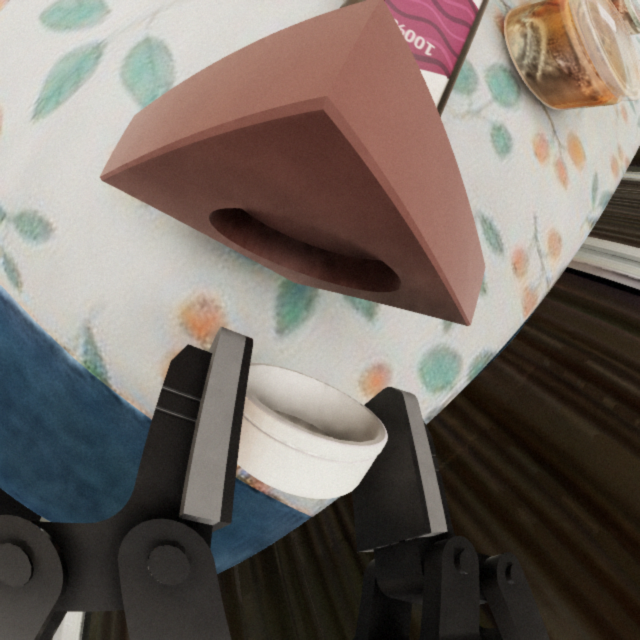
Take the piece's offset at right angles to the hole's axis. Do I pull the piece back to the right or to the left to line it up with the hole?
left

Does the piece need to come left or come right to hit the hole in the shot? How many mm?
Left, 12.4 mm

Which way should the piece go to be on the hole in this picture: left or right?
left

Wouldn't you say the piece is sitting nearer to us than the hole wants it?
No

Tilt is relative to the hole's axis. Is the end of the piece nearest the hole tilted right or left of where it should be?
right

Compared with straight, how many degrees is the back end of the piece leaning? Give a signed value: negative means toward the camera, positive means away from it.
+9°

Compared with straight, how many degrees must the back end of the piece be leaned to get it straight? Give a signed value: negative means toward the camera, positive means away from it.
-9°
